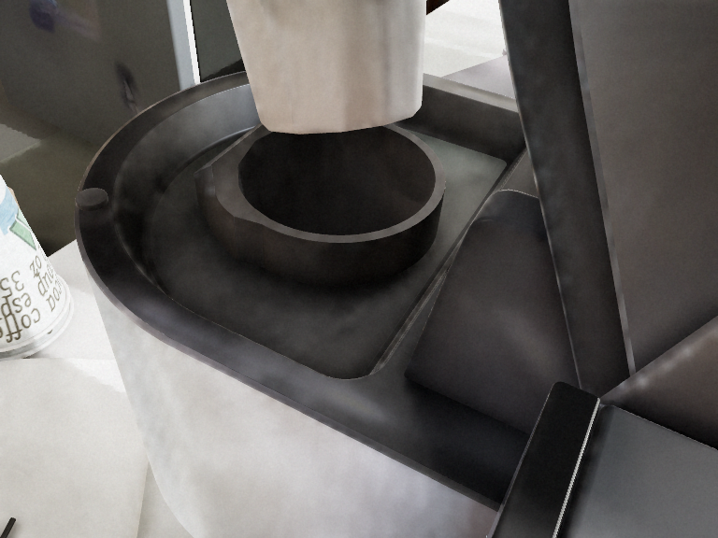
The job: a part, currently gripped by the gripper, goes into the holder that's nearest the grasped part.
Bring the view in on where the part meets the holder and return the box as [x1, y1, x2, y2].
[220, 0, 590, 370]
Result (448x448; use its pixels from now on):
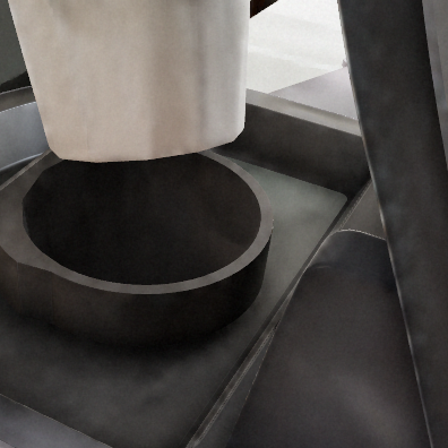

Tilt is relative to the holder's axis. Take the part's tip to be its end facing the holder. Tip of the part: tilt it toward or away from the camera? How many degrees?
Away, 20°

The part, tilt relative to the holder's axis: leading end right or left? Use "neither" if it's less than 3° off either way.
Right

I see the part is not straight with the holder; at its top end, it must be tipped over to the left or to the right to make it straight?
It must be tipped to the right.

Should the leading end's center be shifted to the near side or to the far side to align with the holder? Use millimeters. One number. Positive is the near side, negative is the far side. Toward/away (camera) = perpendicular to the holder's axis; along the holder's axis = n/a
+9

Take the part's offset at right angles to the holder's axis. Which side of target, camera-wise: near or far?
Far.

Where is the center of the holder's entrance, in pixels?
x=142, y=208

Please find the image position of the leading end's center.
x=147, y=142

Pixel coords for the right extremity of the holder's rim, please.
x=260, y=212

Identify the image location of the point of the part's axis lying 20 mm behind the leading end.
x=135, y=32

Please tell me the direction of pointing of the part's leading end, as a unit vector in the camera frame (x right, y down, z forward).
[0.09, 0.91, 0.39]

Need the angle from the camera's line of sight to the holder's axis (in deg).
56°

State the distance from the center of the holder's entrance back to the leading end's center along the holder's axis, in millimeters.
9 mm

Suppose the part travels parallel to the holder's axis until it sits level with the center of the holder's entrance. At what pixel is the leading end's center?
x=145, y=183

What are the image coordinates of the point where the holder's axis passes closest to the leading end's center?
x=143, y=166
